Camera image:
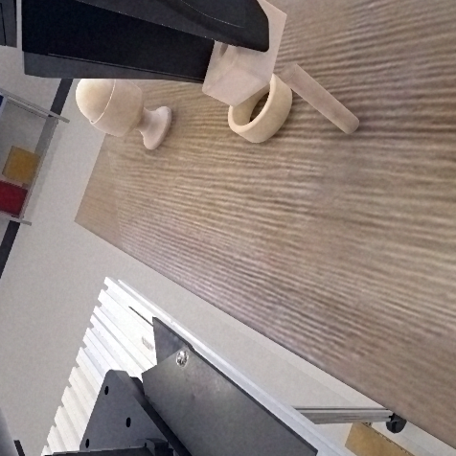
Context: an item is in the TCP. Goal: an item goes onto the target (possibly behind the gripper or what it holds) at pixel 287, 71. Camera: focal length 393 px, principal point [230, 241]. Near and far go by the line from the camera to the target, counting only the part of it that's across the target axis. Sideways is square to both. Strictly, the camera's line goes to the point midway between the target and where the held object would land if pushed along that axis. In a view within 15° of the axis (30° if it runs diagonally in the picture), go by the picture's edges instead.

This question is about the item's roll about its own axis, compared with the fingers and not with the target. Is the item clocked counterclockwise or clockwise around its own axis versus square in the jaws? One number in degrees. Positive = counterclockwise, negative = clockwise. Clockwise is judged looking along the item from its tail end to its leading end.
-1
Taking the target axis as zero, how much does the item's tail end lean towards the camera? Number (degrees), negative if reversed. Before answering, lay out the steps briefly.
If it were straight, the item would be seen about 60° from end-on
It's seen about 71° from end-on
Its tail end leans 71 - 60 = 11° away from the camera, so its leading end points towards the camera
Answer: -11
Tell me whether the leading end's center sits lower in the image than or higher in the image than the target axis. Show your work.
Leading end at [258, 64], target at [287, 71]
Gap along the axis ≈ 13.4 mm
Pushed straight on, it lands at [280, 82]
Its miss has a component of 13.3 px down in the image
Scale that way ≈ 2.59 px/mm
Offset = 13.3 / 2.59 = 5.1 mm
Answer: lower
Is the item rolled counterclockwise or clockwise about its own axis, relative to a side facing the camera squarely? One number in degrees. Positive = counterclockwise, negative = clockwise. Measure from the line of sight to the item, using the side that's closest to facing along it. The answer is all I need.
35
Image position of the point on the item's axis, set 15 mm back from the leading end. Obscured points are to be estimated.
[225, 46]
